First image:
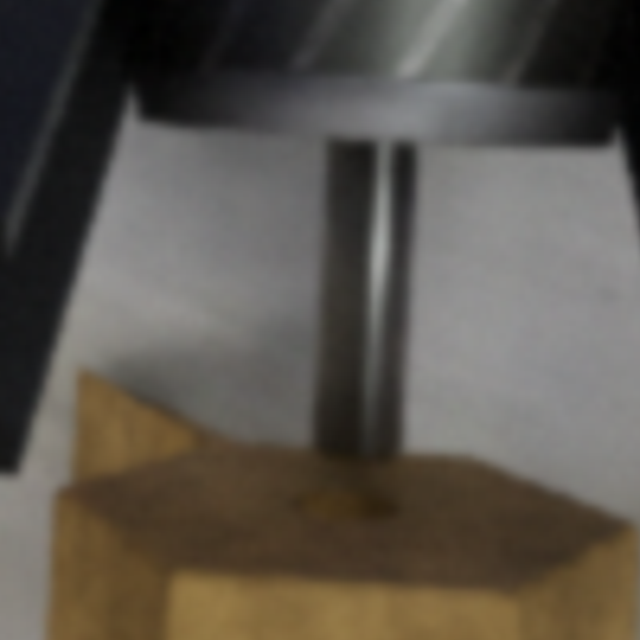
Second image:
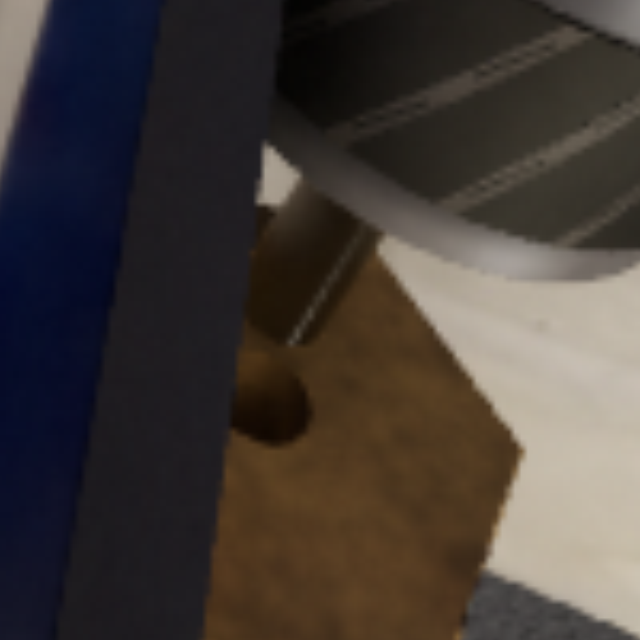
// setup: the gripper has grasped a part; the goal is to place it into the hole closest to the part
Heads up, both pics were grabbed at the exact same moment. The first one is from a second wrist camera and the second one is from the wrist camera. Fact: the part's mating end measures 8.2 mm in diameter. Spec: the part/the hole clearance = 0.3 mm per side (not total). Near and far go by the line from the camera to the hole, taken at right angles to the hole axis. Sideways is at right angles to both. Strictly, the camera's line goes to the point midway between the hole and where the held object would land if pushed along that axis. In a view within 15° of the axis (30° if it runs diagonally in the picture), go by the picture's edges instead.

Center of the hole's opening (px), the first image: [345, 505]
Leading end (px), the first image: [356, 453]
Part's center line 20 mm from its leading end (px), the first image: [368, 227]
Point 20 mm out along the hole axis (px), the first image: [356, 267]
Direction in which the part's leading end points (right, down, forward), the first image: [-0.05, 1.00, -0.06]
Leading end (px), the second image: [277, 309]
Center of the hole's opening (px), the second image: [260, 396]
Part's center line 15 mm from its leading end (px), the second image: [357, 182]
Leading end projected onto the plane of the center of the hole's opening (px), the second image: [262, 332]
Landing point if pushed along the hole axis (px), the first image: [355, 486]

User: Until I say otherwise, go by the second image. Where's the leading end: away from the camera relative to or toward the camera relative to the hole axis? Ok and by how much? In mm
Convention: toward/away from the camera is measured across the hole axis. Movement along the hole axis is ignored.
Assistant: 6 mm away

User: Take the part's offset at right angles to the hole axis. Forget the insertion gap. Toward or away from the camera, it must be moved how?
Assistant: Toward the camera

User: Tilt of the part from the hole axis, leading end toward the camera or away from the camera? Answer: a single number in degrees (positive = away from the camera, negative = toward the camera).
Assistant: 0
